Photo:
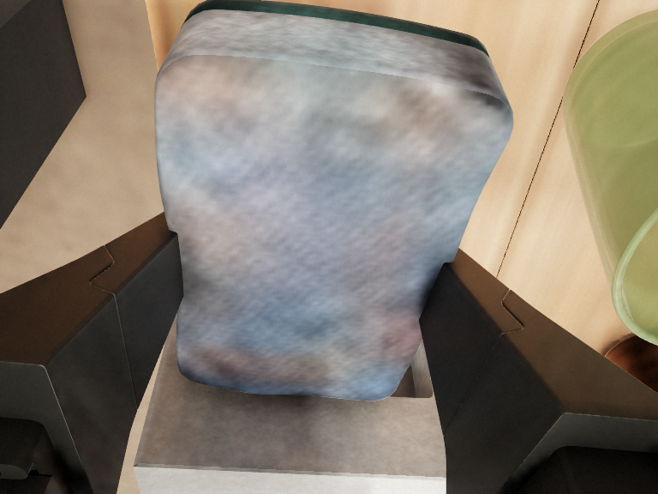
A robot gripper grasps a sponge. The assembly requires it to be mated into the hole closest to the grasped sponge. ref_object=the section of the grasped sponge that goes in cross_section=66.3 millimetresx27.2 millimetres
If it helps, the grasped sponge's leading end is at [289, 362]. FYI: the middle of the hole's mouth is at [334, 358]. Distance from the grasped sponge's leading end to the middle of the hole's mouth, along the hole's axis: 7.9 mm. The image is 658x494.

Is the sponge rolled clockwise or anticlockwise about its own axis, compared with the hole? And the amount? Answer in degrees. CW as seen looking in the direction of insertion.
clockwise, 1°

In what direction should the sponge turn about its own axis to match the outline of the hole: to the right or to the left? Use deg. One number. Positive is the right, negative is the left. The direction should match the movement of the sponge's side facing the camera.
+1

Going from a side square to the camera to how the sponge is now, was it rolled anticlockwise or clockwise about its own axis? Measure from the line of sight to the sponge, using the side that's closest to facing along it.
anticlockwise

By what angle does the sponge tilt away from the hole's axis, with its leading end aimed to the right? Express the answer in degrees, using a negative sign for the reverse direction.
-1

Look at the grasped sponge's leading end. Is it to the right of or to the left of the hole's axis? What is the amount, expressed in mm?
left, 14.5 mm

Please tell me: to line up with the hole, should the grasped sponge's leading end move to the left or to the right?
right

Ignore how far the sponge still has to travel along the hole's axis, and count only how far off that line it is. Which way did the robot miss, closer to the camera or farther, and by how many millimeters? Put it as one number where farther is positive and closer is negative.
-10.1 mm

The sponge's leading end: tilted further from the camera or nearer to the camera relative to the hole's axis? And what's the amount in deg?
further, 1°

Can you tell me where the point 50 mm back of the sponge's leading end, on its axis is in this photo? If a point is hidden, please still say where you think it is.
[306, 255]

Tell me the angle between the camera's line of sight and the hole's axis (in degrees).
36°

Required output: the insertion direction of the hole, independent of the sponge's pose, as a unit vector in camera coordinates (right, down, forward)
[-0.12, 0.72, 0.68]

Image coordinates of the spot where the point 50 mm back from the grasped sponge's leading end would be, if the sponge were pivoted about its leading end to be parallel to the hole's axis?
[303, 252]

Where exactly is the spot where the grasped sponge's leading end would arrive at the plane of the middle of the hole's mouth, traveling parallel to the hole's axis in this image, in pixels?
[288, 375]
